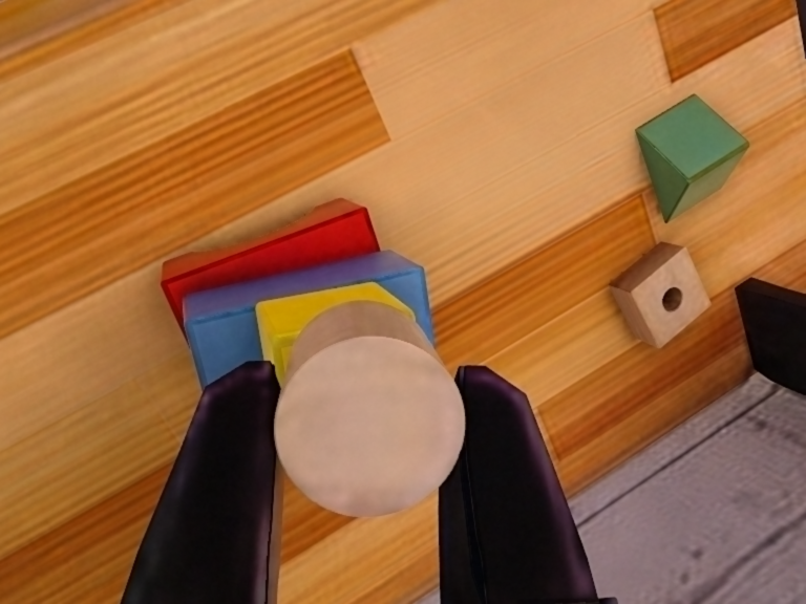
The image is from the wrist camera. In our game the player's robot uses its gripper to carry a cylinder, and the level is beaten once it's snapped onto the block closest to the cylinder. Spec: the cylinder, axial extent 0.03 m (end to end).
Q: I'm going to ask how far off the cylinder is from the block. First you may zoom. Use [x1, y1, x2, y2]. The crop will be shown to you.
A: [180, 120, 580, 520]
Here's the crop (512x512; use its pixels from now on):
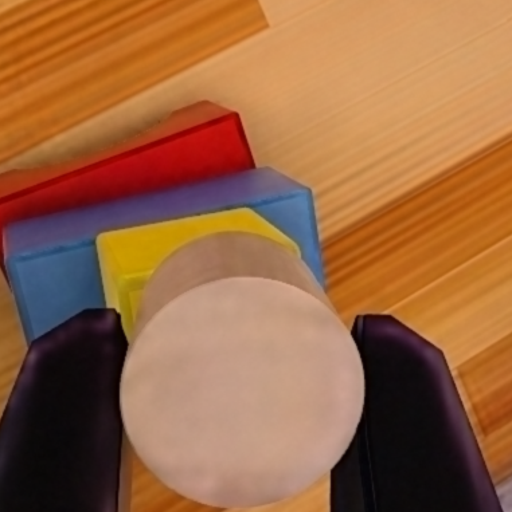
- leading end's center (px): (232, 322)
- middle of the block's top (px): (222, 345)
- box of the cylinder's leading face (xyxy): [137, 230, 325, 410]
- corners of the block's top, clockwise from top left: (115, 281), (302, 244), (317, 402), (143, 446)
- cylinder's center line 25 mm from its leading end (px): (241, 381)
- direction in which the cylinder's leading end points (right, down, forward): [-0.11, -0.18, 0.98]
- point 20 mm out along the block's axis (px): (259, 398)
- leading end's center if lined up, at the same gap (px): (236, 365)
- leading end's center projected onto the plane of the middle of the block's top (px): (218, 304)
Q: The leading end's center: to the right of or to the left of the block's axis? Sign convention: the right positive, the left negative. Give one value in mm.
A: -1
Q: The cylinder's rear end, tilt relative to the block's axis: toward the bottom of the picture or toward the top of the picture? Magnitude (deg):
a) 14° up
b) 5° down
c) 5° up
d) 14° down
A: c
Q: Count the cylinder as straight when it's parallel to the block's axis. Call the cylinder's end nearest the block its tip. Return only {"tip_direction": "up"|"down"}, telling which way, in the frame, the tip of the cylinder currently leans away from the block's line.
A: {"tip_direction": "down"}
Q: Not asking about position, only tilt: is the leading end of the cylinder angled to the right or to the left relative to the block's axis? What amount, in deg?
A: right, 13°
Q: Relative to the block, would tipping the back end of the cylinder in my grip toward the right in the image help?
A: Yes
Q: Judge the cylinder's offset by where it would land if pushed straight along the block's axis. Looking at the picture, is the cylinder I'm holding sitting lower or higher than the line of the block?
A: higher
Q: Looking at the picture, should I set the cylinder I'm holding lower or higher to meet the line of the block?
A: lower
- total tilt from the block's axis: 14°
